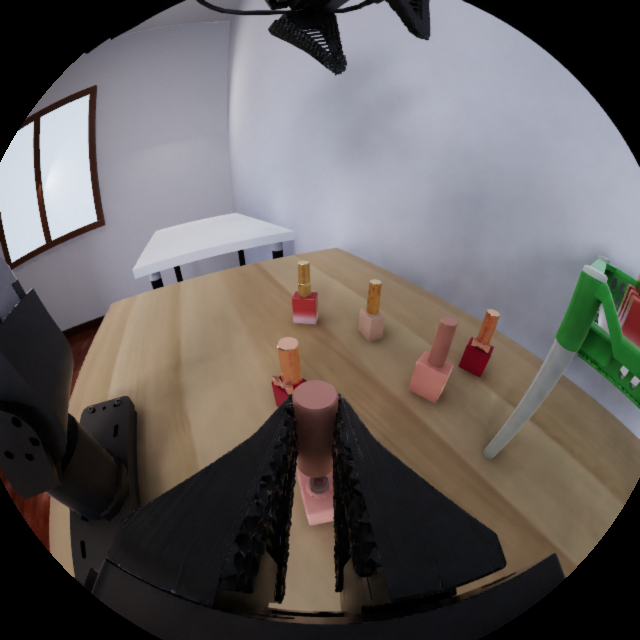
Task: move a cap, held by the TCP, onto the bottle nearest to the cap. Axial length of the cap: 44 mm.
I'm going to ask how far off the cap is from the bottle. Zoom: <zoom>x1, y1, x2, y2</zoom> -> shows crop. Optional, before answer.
<zoom>240, 400, 360, 520</zoom>
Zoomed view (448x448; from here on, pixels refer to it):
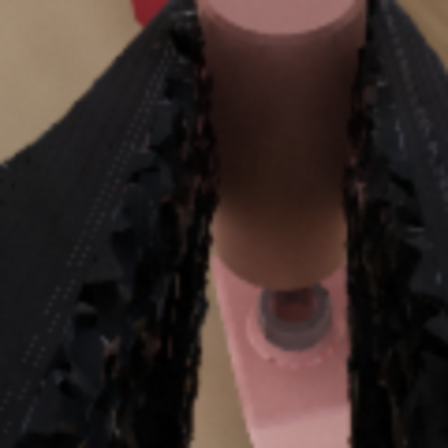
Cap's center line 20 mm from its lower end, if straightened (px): [278, 152]
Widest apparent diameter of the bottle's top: 70 px
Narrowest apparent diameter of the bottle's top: 61 px
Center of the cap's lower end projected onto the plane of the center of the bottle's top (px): [288, 304]
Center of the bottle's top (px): [293, 302]
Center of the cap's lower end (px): [283, 230]
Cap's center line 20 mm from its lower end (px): [282, 136]
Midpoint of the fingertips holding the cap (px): [285, 27]
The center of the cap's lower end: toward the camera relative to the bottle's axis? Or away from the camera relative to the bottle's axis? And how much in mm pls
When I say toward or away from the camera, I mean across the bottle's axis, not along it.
0.3 mm toward
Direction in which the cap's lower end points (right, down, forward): [-0.01, 0.90, 0.44]
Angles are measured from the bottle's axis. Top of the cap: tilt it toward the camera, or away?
Toward
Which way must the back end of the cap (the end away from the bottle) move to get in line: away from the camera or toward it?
Toward it
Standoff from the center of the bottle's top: 27.6 mm
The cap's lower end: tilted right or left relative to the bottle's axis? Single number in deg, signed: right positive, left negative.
-2
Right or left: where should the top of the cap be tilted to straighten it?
left
